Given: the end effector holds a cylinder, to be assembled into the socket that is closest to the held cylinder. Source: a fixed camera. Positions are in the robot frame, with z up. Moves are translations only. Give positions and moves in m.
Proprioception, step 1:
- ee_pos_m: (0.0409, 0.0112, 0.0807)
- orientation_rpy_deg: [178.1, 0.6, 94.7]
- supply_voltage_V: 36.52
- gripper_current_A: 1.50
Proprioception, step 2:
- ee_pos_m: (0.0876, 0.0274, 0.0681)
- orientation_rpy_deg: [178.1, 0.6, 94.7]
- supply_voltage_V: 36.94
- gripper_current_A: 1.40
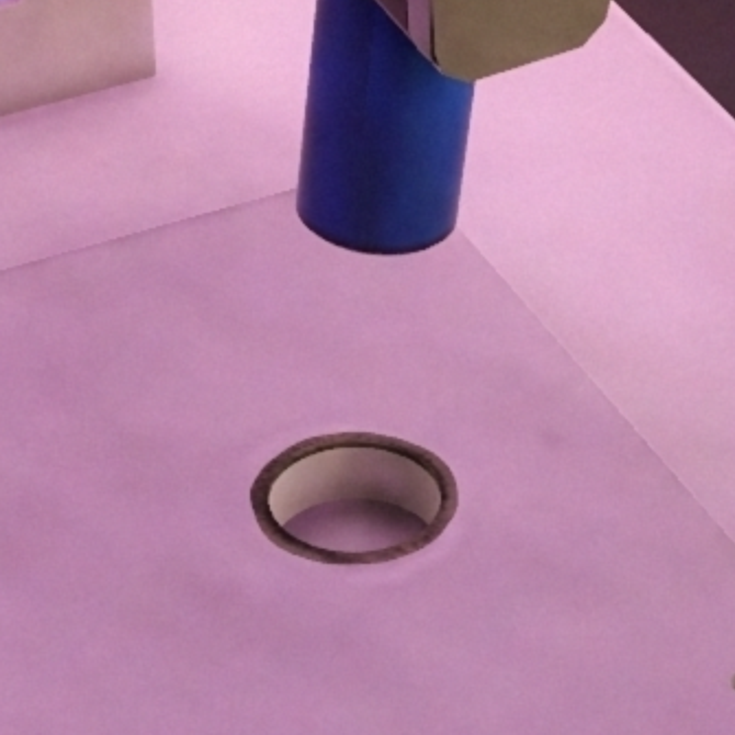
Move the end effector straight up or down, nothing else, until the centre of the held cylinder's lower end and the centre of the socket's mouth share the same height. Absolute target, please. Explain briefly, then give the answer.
Now at (0.0876, 0.0274, 0.0681)
Move by (0.0000, 0.0000, -0.0448)
x: 0.0876 + 0.0000 = 0.0876
y: 0.0274 + 0.0000 = 0.0274
z: 0.0681 - 0.0448 = 0.0233
So: (0.0876, 0.0274, 0.0233)

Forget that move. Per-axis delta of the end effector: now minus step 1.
(0.0467, 0.0162, -0.0126)

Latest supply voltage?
36.94 V
